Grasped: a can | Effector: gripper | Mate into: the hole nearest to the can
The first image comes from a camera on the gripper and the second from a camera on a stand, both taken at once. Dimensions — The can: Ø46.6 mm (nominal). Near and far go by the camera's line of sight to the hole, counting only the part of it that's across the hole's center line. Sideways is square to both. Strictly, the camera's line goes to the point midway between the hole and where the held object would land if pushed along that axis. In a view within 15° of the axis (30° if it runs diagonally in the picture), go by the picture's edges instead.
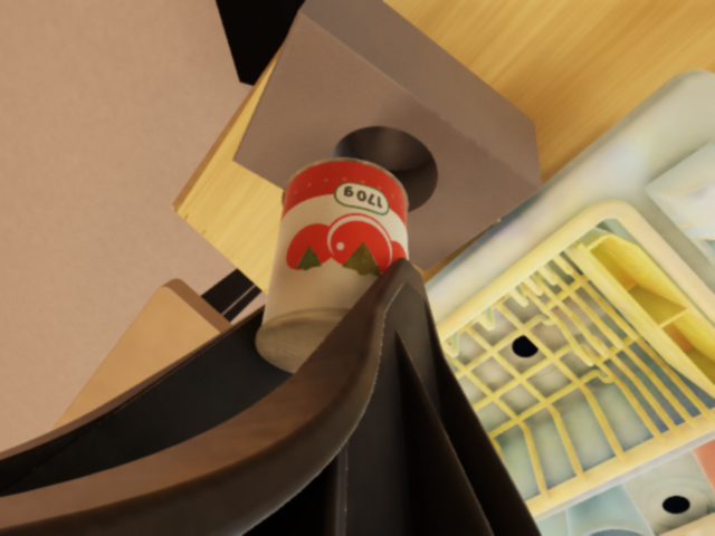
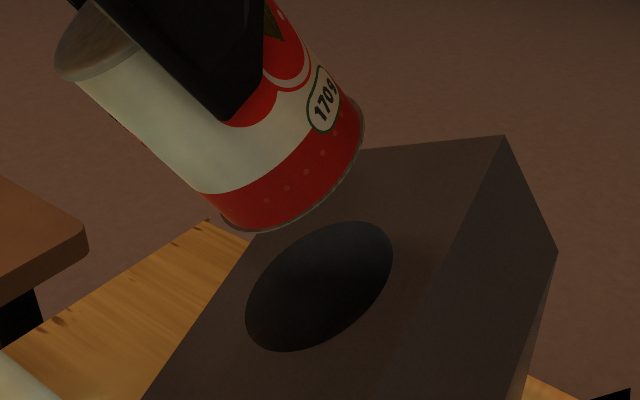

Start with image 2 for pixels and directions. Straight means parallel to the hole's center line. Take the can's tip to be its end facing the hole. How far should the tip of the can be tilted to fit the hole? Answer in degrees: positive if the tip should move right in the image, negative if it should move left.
-7.0°
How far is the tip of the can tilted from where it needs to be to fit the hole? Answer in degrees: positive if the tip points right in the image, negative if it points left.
+7.0°
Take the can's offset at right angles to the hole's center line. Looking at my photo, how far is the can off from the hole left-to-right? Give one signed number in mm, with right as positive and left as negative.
+13.3 mm
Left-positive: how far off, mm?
-13.3 mm
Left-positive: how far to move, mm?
13.3 mm
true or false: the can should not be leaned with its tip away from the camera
true
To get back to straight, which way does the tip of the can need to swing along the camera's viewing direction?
Toward the camera
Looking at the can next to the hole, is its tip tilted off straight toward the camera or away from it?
Its tip is tilted off away from the camera.
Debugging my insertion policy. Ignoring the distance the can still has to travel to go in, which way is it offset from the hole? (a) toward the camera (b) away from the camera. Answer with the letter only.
b
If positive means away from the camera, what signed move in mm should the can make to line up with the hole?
-4.2 mm
